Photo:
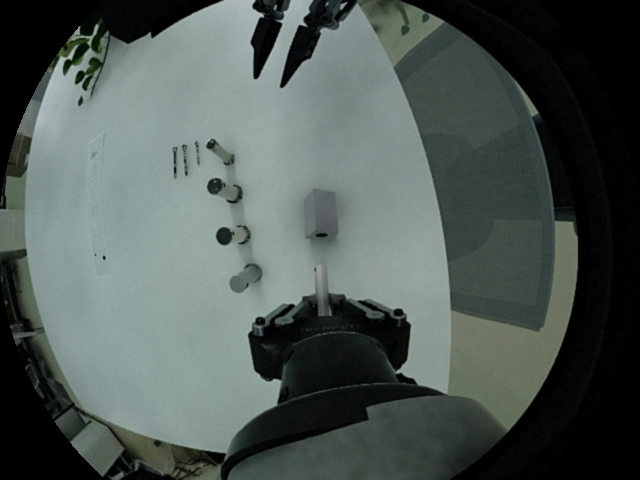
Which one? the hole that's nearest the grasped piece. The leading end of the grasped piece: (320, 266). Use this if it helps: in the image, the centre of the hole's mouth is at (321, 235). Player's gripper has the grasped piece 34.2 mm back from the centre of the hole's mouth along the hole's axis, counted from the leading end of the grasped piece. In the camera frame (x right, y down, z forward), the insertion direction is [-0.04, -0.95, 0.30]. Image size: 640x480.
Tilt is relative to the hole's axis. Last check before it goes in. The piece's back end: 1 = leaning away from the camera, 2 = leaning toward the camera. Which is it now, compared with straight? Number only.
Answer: 2
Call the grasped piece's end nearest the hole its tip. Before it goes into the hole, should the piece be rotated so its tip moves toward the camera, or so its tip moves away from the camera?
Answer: It should be rotated so its tip moves toward the camera.
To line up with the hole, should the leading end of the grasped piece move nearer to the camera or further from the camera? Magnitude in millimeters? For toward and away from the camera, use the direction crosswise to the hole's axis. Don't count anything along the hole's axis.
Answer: Unclear from this view: somewhere between 15.0 mm nearer and 1.0 mm nearer. I'd look again from closer, or from another side.
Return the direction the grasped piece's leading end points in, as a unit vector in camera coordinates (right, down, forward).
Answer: [-0.05, -0.88, 0.47]
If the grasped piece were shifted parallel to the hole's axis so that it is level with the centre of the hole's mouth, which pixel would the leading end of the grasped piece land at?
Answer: (319, 236)
